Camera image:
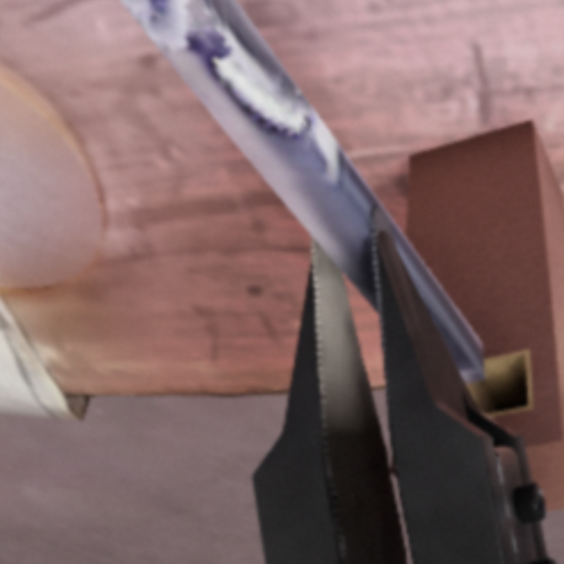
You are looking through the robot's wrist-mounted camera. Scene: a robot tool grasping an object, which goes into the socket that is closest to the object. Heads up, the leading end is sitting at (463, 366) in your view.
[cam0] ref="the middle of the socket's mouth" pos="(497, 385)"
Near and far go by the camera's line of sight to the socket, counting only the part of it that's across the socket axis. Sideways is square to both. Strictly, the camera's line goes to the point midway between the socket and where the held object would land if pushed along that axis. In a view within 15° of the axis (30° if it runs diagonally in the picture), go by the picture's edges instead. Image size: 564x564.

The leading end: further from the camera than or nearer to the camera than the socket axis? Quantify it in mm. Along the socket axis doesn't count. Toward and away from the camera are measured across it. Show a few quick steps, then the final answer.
Leading end at (463, 366), socket at (497, 385)
Gap along the axis ≈ 4.4 mm
Pushed straight in, it lands at (471, 378)
Its miss has a component of 19.7 px further from the camera
Scale that way ≈ 4.28 px/mm
Offset = 19.7 / 4.28 = 4.6 mm
Answer: 4.6 mm further
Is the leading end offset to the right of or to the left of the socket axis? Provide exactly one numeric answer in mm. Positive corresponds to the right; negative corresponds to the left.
-3.4
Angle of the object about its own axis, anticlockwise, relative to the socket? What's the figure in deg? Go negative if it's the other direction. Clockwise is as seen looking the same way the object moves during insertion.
3
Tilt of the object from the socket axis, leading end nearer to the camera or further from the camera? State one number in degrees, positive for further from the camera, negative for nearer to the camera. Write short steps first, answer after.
Leading end at (463, 366)
50 mm back along its center line: (330, 198)
If it were straight, that would be at (342, 182)
The difference has a component of 6.1 px nearer to the camera
At about 4.21 px/mm, that's 6.1 / 4.21 = 1.4 mm
Its rear end leans asin(1.4 / 50) = 2° that way, so its leading end points further from the camera
Answer: 2
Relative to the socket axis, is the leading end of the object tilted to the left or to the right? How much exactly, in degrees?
3 degrees right
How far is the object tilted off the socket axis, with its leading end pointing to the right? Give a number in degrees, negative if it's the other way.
3
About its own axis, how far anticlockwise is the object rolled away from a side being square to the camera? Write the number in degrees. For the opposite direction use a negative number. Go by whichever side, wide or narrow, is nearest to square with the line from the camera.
-28
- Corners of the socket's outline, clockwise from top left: (468, 366), (525, 354), (528, 405), (468, 416)
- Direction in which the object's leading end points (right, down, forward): [0.44, 0.64, 0.63]
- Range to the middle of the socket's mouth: 15.2 cm
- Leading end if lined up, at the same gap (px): (490, 373)
